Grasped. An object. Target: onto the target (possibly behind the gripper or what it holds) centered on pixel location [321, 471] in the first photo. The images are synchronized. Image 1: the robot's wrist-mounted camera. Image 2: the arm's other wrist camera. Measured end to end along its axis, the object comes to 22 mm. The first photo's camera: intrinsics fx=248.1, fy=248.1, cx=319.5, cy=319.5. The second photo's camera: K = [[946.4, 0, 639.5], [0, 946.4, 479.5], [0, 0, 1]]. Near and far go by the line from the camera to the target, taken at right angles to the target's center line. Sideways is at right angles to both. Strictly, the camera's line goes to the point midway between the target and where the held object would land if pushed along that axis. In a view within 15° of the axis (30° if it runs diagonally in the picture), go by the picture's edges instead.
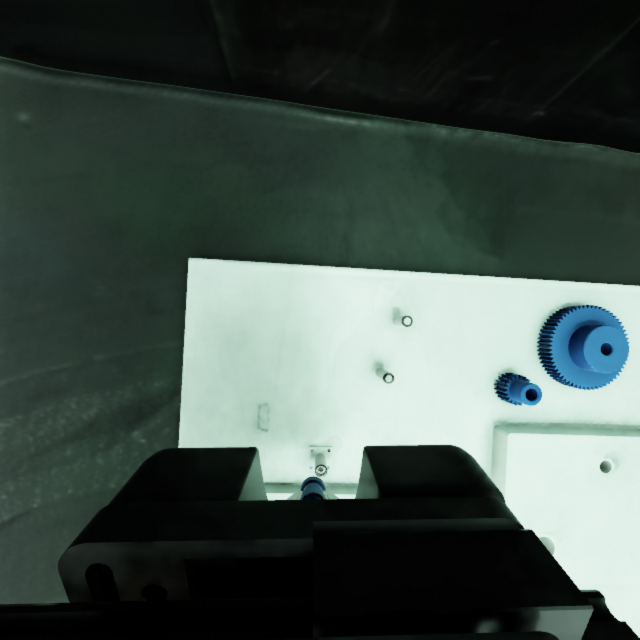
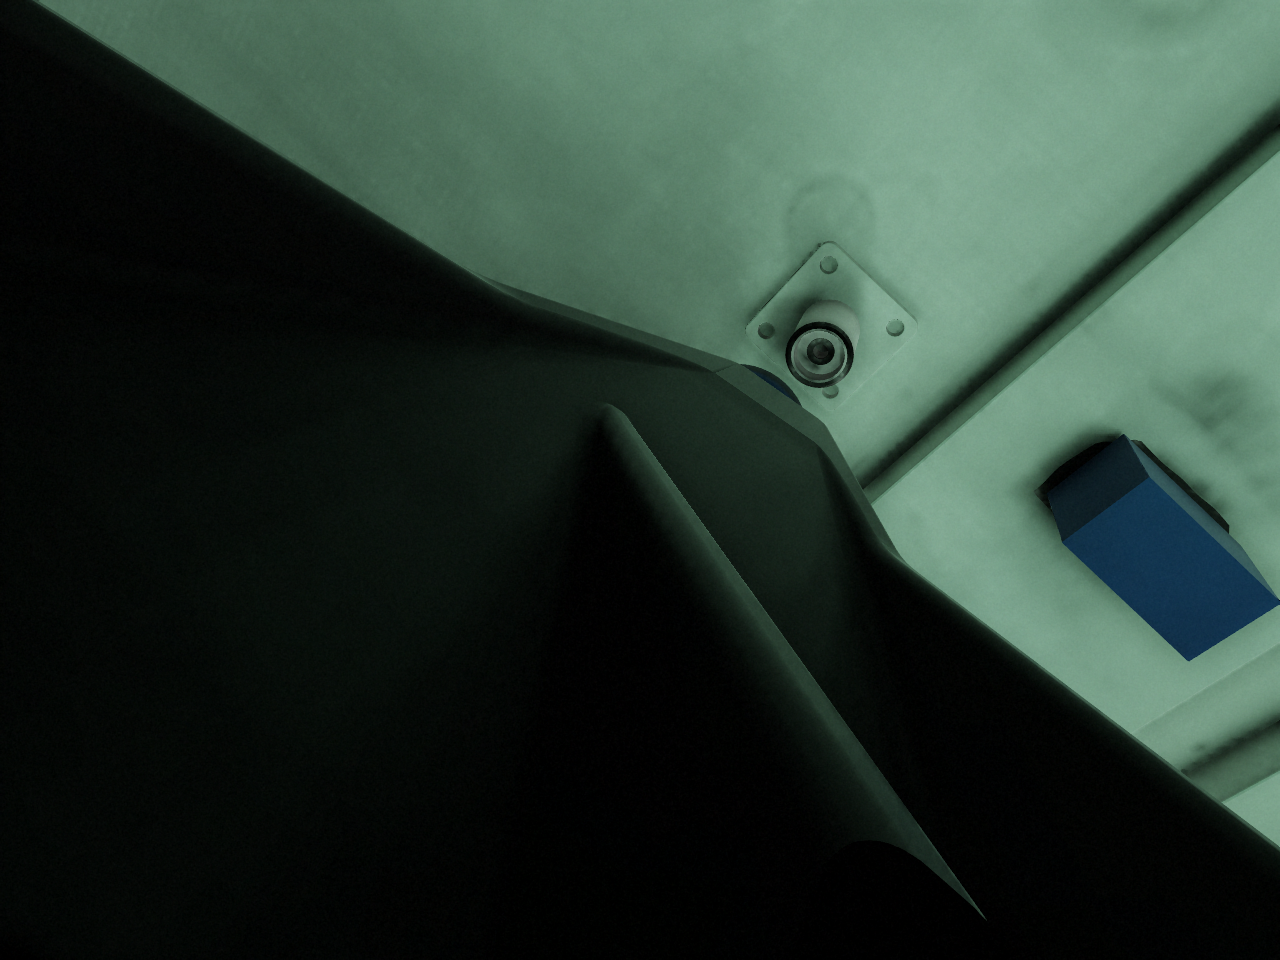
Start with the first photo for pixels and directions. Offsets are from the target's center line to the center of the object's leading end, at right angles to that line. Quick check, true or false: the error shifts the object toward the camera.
True

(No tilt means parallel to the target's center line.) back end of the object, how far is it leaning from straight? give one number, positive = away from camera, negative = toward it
-4.7°

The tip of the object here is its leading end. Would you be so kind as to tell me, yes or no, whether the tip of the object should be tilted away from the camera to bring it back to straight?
No

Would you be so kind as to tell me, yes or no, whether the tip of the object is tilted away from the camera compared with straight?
Yes

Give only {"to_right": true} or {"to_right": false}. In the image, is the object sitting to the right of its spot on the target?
{"to_right": false}

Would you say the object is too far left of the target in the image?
Yes
